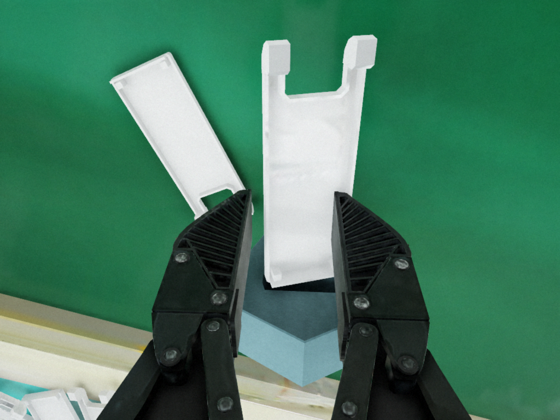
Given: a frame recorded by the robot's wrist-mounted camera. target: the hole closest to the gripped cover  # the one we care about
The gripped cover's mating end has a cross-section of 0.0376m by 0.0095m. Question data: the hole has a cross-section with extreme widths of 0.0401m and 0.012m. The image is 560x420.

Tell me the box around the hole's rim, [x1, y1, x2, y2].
[262, 272, 348, 293]

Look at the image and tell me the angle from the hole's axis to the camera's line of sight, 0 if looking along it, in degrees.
47°

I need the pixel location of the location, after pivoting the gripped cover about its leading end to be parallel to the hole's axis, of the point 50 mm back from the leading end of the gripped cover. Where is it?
[310, 182]

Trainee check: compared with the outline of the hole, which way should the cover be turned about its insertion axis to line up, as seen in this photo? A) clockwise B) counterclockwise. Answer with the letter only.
A

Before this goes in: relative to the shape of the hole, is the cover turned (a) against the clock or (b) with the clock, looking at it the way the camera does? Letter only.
a

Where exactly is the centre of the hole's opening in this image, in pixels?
[305, 282]

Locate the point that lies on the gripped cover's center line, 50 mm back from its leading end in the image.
[310, 182]

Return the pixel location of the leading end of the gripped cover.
[305, 274]

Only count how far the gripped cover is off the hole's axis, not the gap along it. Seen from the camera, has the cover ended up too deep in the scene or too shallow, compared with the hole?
Too deep

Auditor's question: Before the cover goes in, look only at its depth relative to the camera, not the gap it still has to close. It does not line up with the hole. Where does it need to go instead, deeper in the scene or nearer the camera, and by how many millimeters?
Nearer the camera, 1.7 mm

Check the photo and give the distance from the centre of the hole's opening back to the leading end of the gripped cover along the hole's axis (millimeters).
3.3 mm

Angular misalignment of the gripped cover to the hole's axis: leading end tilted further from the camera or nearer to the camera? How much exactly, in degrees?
0°

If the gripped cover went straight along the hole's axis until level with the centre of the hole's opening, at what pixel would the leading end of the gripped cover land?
[305, 280]

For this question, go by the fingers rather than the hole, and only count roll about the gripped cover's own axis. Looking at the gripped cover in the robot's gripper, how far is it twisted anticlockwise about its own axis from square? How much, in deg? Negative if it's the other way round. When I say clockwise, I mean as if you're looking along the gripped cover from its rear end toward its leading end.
+17
